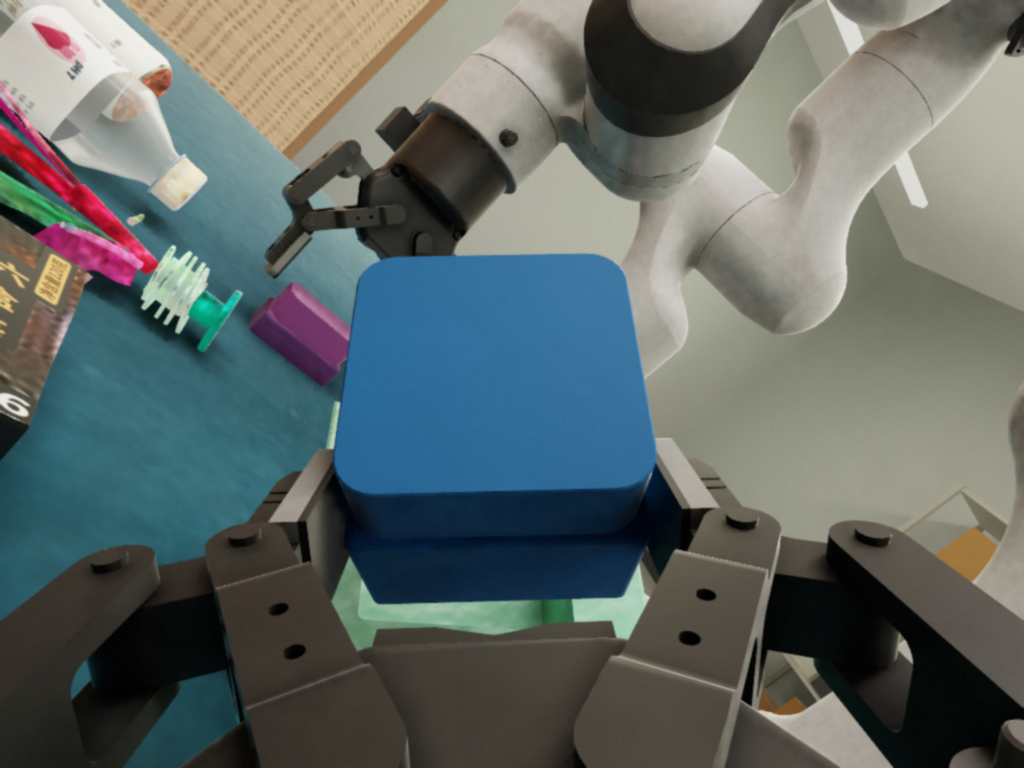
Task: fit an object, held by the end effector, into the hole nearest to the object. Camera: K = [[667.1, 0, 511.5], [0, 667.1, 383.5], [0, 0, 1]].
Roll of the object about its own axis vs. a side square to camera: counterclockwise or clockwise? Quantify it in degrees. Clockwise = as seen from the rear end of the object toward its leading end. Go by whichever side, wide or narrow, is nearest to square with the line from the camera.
clockwise, 1°

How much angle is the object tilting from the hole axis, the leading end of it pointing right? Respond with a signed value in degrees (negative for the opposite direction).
11

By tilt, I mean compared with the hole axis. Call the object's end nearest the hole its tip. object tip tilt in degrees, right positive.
11

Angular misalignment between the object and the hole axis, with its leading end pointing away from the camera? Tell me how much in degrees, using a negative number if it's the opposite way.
11

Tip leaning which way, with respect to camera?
Away from the camera.

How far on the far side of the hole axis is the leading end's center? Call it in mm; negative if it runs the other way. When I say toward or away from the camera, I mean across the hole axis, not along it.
-8.1

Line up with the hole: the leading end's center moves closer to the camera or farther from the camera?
farther

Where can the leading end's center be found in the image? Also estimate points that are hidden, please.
(497, 485)

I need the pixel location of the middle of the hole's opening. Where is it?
(470, 527)

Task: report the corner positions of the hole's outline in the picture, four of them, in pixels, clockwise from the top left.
(378, 434), (557, 456), (575, 632), (357, 619)

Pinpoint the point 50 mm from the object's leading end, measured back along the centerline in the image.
(494, 385)

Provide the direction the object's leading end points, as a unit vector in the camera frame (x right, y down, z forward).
[0.00, 0.57, 0.82]

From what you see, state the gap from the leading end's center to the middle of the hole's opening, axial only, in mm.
39.3 mm

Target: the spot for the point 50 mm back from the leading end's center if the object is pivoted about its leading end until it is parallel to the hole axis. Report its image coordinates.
(549, 370)

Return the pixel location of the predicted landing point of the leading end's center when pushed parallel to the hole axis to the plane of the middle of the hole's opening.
(469, 550)
